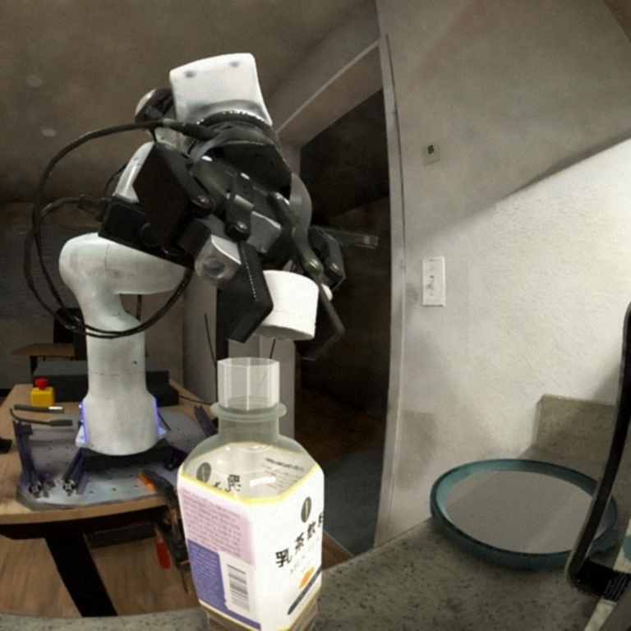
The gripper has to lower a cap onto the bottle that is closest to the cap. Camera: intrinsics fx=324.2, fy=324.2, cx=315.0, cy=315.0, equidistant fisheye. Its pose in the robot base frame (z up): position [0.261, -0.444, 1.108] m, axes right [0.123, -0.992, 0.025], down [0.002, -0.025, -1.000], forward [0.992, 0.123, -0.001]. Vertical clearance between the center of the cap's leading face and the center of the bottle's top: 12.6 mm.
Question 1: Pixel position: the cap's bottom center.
[274, 334]
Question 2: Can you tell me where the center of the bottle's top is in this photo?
[248, 361]
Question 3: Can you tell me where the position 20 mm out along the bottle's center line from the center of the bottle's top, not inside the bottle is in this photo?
[248, 315]
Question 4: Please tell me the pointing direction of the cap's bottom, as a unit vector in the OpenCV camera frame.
[-0.14, 0.97, -0.21]
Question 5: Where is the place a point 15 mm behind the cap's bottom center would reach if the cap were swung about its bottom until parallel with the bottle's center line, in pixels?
[275, 297]
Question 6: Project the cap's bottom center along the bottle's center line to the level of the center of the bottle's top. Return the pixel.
[274, 364]
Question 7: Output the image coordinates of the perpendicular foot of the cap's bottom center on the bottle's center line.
[248, 332]
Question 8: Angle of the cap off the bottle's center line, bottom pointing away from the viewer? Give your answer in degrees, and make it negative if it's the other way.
-11
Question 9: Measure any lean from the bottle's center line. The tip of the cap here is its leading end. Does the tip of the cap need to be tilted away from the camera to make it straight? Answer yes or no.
yes
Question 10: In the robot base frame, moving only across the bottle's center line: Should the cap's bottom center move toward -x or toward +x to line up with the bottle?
+x
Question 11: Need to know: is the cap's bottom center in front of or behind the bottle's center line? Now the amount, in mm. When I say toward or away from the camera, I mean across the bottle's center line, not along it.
Hard to tell from this view: somewhere between 10 mm in front and 2 mm behind. I'd look again from closer, or from another side.
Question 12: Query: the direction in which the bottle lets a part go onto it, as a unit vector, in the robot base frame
[0.00, 0.00, -1.00]
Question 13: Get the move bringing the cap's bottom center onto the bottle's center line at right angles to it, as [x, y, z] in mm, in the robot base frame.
[4.2, 12.5, 0.0]
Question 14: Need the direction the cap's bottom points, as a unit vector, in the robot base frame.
[-0.22, 0.09, -0.97]
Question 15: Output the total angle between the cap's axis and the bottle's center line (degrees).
14
